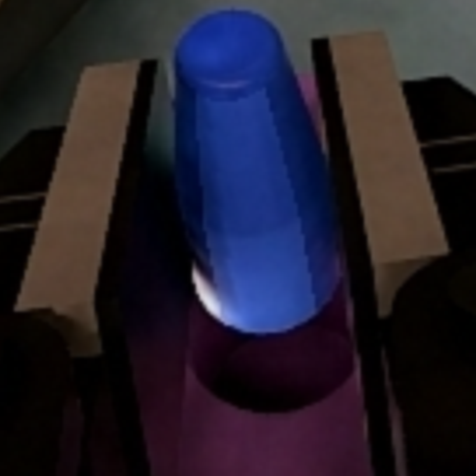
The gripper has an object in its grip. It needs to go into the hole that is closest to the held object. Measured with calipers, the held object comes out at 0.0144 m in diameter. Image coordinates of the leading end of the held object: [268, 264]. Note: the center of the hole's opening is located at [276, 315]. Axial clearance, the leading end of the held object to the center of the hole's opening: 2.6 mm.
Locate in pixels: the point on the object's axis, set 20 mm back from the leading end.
[245, 144]
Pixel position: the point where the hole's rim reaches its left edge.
[179, 338]
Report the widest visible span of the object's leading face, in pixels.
150 px
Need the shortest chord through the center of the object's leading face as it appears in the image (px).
134 px
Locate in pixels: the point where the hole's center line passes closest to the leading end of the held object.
[273, 302]
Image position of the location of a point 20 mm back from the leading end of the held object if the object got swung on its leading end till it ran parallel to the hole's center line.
[245, 145]
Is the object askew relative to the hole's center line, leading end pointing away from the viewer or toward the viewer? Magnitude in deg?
0°
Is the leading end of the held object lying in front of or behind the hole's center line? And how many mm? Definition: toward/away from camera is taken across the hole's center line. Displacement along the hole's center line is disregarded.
behind, 3.9 mm
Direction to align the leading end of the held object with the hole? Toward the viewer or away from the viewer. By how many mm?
toward, 3.9 mm
